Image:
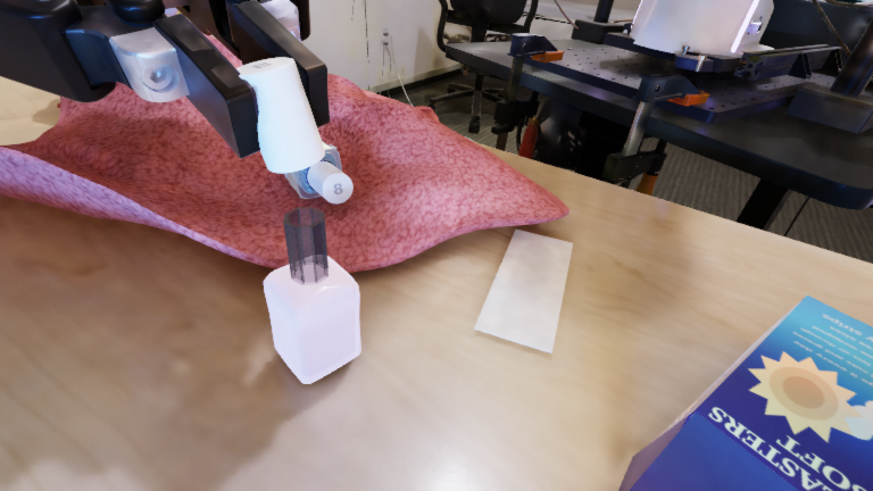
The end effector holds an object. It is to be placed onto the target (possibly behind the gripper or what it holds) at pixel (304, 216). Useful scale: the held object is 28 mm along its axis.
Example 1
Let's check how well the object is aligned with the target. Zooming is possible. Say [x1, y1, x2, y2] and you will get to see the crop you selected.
[200, 40, 470, 310]
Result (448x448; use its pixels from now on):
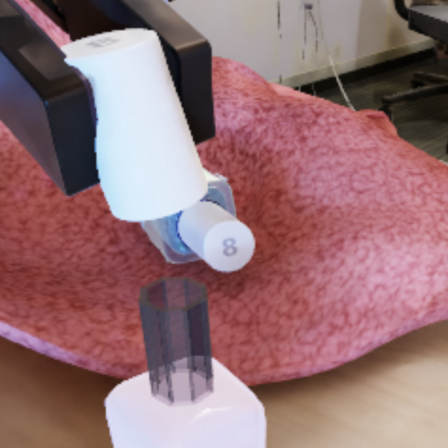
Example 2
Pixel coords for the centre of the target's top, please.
[173, 293]
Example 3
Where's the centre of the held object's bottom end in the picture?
[160, 198]
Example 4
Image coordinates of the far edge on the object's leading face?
[159, 180]
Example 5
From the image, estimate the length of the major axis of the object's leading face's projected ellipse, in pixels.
100 px
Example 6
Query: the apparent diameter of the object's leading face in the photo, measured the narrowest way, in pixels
36 px
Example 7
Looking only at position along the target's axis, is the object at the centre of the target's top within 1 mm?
No
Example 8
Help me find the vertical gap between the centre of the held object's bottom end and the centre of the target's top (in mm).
19 mm
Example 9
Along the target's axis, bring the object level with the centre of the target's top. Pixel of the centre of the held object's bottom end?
[170, 286]
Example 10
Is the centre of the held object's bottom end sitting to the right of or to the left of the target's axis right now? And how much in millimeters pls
0 mm
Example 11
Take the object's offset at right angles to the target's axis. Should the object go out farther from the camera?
No
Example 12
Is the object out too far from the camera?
Yes
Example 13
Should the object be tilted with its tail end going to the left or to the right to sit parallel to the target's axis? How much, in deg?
Right, 13.2°
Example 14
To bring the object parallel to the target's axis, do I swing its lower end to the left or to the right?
Left
